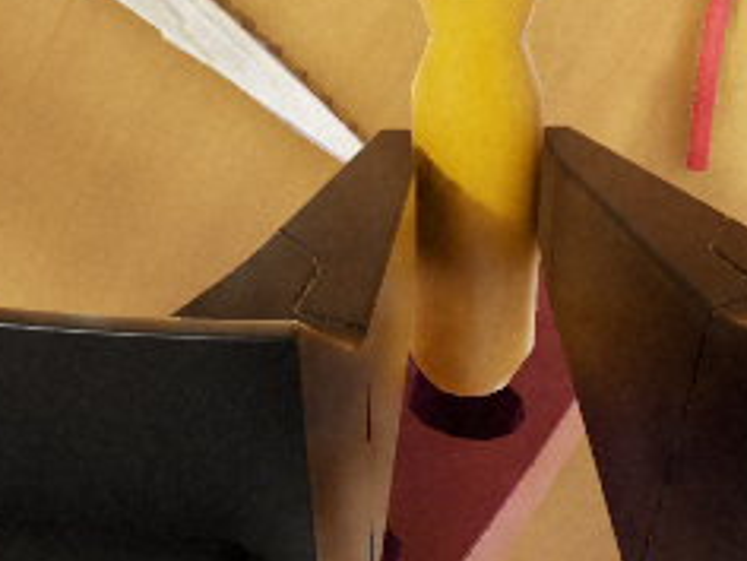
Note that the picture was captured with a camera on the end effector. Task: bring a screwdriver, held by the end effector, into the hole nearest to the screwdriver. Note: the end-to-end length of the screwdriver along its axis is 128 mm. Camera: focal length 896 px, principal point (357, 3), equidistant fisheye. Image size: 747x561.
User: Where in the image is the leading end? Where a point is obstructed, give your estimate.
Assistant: (468, 375)
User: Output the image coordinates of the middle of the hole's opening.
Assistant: (464, 401)
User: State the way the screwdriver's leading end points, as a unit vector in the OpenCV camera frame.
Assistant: [0.03, 0.97, 0.24]
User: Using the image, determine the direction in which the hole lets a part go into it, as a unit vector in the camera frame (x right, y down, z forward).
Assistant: [-0.17, 0.96, 0.20]
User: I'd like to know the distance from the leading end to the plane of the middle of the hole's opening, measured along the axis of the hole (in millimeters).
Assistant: 10
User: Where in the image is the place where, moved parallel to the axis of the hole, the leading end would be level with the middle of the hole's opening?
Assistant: (452, 431)
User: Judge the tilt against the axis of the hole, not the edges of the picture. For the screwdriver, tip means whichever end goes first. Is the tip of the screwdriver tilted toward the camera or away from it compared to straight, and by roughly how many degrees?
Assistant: Away from the camera, 5°
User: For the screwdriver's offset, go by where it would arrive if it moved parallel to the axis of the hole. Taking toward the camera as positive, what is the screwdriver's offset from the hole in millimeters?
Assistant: 8 mm
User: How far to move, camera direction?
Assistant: 8 mm away from the camera.
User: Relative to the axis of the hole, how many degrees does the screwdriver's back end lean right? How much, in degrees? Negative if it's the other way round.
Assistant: -11
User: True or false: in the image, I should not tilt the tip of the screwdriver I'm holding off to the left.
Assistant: False
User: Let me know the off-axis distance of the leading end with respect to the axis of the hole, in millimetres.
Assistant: 8
